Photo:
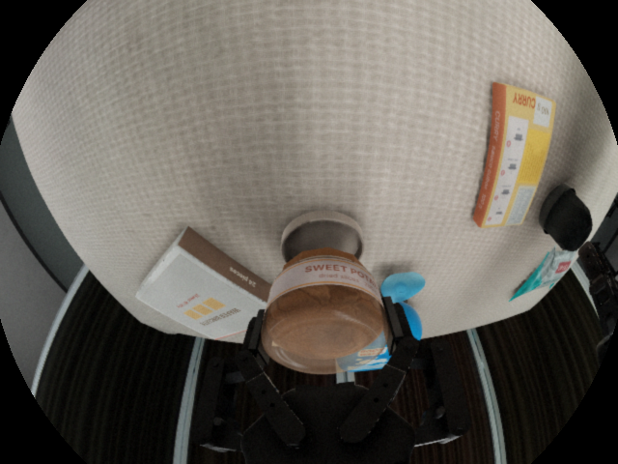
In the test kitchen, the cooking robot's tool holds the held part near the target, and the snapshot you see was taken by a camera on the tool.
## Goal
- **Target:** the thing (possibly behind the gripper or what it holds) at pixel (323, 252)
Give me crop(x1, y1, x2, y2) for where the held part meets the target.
crop(230, 130, 490, 390)
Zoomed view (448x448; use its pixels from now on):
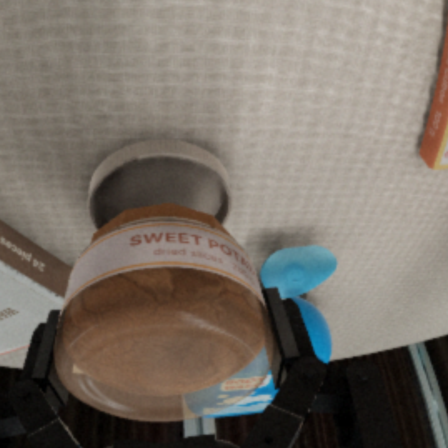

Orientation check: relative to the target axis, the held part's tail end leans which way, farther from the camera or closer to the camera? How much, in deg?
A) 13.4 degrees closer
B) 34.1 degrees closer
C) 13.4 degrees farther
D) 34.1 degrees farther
A

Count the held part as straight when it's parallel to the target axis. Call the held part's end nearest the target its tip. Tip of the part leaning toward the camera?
No

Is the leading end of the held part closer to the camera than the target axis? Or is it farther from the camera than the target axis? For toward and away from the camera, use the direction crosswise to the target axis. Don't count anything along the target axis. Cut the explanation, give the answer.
Closer
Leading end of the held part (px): (162, 269)
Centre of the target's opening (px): (160, 211)
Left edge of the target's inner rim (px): (92, 213)
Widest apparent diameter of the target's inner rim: 137 px
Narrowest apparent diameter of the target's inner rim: 95 px
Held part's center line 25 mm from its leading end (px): (163, 307)
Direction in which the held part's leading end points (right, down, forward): [0.04, -0.47, 0.88]
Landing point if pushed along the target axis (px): (159, 207)
